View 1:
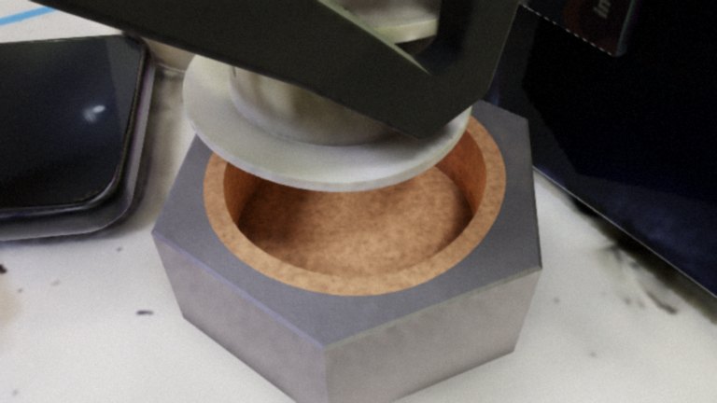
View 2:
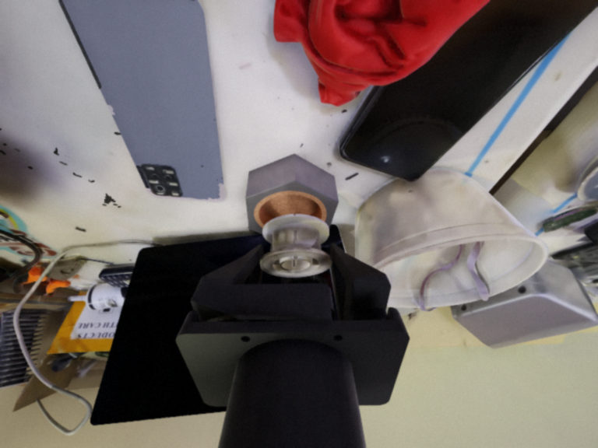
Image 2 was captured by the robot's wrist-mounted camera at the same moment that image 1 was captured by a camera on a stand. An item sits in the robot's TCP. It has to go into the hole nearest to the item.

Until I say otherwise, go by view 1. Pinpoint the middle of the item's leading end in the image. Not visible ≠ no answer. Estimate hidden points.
(331, 92)

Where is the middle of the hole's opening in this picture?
(355, 169)

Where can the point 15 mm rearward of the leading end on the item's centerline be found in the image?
(335, 26)

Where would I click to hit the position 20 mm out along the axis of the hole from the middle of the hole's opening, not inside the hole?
(354, 98)

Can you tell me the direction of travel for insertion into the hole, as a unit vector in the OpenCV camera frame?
[0.00, 0.68, 0.73]

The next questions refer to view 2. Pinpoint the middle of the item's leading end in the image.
(296, 232)

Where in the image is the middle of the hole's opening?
(291, 216)

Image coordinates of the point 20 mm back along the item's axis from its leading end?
(296, 253)

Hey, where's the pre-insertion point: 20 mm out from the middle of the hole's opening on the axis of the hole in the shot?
(291, 234)

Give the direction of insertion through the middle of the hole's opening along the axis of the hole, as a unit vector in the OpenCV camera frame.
[-0.03, -0.80, 0.59]

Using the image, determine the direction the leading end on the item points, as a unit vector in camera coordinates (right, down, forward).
[-0.01, -0.85, 0.52]

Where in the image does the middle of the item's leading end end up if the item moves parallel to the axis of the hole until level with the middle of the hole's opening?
(295, 214)

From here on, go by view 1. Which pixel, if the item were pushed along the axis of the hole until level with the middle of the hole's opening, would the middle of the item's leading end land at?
(334, 162)

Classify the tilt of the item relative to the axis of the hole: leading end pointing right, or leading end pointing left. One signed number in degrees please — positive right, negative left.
-5

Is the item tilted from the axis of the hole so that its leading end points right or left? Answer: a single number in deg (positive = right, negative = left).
-5

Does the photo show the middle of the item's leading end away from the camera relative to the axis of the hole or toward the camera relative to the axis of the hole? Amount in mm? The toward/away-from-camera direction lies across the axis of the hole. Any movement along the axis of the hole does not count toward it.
2.6 mm away

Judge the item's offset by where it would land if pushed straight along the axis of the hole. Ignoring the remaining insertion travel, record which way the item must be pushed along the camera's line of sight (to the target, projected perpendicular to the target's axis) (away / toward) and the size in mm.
Toward, 2.6 mm

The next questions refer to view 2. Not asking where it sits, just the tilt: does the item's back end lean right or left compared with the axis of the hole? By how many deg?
1° left

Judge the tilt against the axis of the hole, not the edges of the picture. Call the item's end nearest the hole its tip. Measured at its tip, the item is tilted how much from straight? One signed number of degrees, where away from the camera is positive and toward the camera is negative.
-5°

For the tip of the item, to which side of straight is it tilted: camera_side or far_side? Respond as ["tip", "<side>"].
["tip", "camera_side"]
